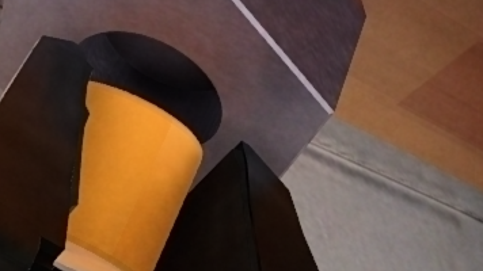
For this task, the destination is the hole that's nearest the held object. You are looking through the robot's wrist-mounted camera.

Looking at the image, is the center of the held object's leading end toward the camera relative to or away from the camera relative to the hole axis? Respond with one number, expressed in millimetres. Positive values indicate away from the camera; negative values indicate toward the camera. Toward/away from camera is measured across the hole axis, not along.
0.4
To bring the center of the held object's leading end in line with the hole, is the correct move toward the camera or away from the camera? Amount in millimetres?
0.4 mm toward
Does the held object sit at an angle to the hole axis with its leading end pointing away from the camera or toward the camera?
Toward
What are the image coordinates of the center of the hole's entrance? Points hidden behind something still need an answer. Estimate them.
(143, 93)
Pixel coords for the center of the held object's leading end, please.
(129, 119)
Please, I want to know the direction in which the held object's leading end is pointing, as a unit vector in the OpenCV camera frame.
[0.42, -0.87, 0.27]
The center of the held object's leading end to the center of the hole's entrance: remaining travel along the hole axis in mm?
6.1 mm
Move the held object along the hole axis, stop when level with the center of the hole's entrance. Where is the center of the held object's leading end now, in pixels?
(142, 94)
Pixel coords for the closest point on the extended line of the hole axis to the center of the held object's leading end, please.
(130, 118)
